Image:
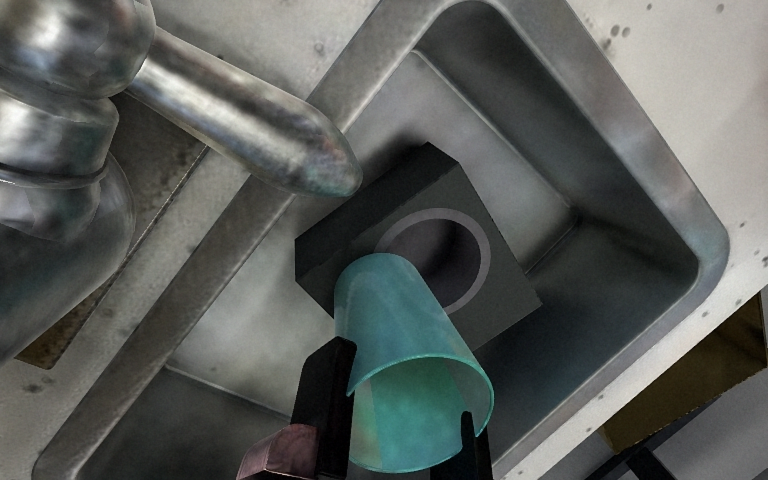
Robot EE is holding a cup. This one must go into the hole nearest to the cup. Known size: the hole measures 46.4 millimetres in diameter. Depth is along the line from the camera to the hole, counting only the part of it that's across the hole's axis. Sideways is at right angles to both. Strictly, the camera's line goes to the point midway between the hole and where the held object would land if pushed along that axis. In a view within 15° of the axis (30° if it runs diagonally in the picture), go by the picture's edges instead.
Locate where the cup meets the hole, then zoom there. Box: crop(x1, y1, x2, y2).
crop(110, 130, 460, 480)
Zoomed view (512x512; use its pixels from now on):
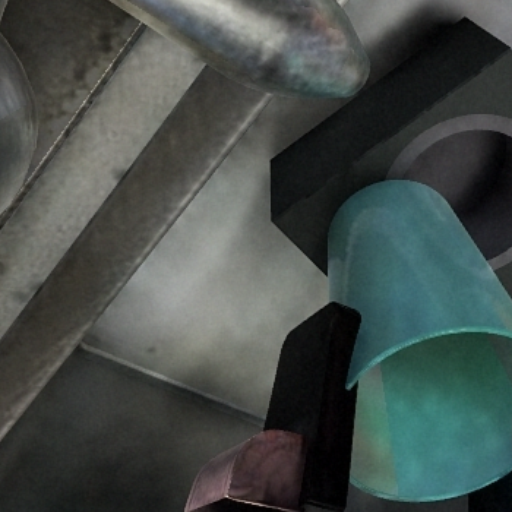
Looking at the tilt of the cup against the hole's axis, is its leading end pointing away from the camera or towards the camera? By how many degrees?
towards, 1 degree
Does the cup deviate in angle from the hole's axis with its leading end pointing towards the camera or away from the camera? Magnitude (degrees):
towards, 1 degree
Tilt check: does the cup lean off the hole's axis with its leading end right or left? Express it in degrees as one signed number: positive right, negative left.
1
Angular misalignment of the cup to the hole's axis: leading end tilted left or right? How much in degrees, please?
right, 1 degree
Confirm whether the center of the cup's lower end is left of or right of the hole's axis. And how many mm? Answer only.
left, 25 mm
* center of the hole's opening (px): (470, 201)
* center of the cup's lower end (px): (392, 235)
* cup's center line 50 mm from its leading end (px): (433, 361)
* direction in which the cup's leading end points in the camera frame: [-0.19, -0.44, 0.88]
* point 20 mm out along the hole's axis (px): (493, 238)
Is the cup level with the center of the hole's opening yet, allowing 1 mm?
yes
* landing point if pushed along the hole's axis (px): (392, 234)
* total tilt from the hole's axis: 1 degree
